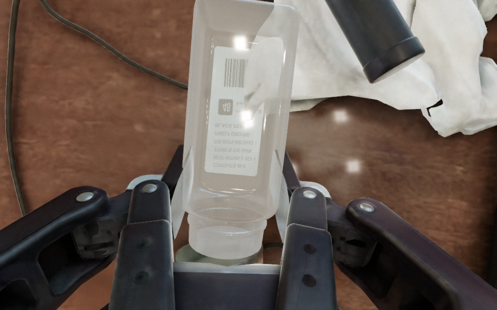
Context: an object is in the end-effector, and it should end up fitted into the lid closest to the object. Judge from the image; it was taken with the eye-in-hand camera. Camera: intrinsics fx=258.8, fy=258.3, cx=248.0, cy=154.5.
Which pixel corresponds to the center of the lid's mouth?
(218, 249)
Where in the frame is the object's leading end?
(225, 240)
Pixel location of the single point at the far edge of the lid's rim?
(218, 236)
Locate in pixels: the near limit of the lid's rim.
(219, 267)
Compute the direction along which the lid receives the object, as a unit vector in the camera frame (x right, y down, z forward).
[0.09, 1.00, 0.00]
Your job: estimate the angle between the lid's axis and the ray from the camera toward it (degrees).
70
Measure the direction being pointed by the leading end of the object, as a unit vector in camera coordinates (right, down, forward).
[-0.10, 0.99, 0.11]
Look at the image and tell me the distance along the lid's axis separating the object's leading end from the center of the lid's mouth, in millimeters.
4.8
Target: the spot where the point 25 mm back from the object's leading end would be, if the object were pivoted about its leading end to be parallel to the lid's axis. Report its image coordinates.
(221, 191)
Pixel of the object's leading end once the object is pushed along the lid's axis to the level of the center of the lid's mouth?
(226, 250)
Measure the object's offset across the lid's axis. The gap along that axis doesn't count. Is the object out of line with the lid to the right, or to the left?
right
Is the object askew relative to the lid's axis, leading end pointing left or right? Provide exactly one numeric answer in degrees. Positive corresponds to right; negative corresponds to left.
-10
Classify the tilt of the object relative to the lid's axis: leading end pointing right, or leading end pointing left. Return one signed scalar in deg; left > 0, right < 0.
+10
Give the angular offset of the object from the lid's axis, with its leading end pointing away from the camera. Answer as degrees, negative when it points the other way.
+7
